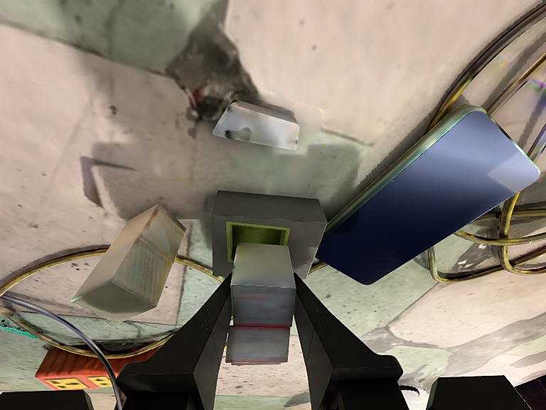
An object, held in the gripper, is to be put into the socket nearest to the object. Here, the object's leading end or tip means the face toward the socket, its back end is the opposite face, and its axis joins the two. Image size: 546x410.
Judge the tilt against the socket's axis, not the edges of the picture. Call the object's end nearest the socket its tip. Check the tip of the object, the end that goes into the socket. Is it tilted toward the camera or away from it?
Away from it
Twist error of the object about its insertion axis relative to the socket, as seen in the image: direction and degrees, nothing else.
counterclockwise 3°
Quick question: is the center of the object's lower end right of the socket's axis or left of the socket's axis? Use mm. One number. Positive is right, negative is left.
+4.2
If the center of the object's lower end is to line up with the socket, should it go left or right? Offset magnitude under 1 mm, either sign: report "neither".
Left
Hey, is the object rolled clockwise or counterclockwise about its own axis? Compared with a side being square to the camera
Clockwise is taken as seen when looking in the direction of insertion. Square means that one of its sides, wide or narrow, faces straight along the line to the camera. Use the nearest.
Clockwise
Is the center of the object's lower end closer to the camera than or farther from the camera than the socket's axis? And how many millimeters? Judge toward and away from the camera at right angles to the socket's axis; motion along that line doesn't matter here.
6.6 mm farther
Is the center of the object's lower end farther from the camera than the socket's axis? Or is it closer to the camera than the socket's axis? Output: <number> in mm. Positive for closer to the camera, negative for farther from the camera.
-6.6
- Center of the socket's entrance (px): [257, 245]
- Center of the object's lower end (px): [262, 261]
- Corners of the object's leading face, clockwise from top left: [237, 241], [289, 244], [285, 279], [237, 278]
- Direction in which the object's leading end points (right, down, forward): [-0.04, -0.41, 0.91]
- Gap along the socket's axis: 11.4 mm
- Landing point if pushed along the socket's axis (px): [262, 250]
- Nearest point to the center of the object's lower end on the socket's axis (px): [257, 256]
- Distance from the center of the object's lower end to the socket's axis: 7.8 mm
